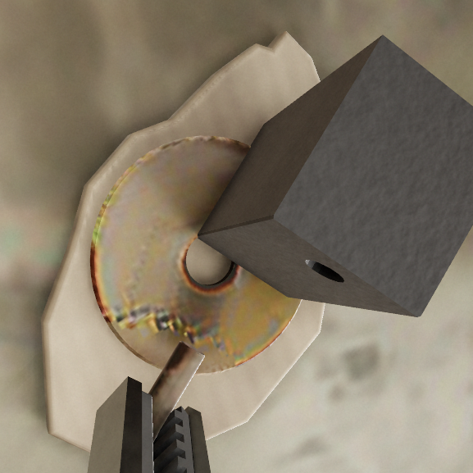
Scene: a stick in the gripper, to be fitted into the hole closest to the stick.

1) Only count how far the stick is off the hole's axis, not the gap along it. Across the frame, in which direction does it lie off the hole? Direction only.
left
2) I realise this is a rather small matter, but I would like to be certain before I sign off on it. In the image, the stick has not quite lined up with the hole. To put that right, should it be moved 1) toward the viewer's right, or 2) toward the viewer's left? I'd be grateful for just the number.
1
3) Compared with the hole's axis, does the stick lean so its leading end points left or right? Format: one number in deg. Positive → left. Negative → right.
0
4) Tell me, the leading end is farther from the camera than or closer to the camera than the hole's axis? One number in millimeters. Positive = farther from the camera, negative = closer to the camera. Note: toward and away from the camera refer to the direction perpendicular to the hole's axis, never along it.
+6.5
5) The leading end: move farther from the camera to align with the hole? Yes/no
No
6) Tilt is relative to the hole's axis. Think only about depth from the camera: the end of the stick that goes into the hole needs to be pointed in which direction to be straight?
Away from the camera
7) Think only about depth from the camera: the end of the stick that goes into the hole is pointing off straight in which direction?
Toward the camera
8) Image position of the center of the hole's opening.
(324, 271)
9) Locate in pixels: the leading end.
(192, 347)
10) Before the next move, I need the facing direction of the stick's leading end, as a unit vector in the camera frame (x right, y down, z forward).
[0.51, -0.86, -0.01]
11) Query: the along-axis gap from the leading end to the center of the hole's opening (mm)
27.3 mm
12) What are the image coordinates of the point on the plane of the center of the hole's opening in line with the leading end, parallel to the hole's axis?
(257, 241)
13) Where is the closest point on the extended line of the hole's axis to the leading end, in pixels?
(255, 387)
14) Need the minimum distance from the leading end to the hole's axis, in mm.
16.6 mm
